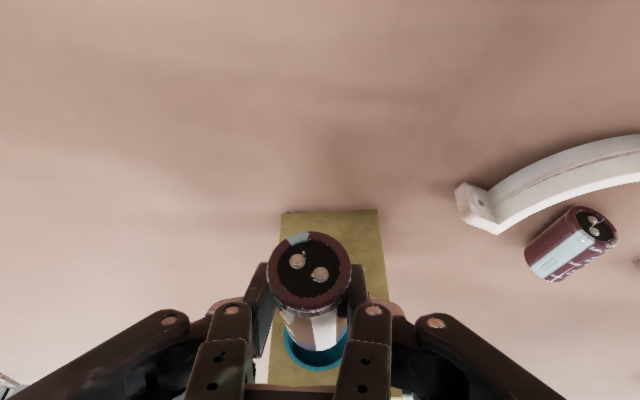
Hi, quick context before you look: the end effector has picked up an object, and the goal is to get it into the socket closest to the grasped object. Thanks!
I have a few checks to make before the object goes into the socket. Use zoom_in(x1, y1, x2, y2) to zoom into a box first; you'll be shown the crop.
zoom_in(230, 160, 470, 400)
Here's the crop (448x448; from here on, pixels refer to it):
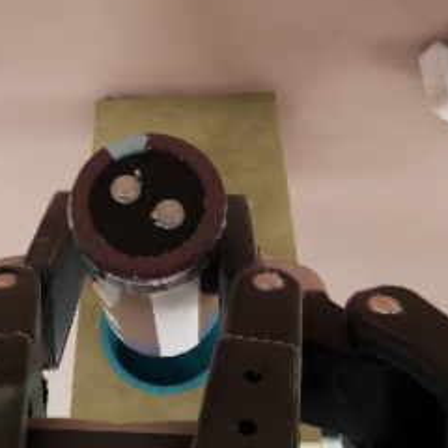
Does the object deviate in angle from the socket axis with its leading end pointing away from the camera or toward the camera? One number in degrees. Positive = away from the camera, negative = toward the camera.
6
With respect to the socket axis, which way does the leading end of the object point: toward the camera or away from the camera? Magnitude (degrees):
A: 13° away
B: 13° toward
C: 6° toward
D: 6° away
D
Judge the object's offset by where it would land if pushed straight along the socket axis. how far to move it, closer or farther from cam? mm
closer, 1.9 mm
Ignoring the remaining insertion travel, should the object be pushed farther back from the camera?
No.
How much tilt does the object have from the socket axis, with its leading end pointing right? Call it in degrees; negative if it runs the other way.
-1
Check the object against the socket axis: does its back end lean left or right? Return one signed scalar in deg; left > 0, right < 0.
-1
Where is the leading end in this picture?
[162, 296]
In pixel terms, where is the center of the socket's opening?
[166, 322]
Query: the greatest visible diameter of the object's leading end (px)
117 px
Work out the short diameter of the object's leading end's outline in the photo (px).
114 px
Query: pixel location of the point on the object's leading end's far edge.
[150, 242]
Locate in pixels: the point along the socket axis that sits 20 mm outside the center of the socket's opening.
[160, 293]
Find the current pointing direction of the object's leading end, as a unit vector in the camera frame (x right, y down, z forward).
[0.04, 0.57, 0.82]
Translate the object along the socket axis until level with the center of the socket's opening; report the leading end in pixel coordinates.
[166, 315]
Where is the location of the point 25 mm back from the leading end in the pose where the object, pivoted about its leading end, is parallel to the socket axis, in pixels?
[153, 254]
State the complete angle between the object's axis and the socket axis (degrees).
6°
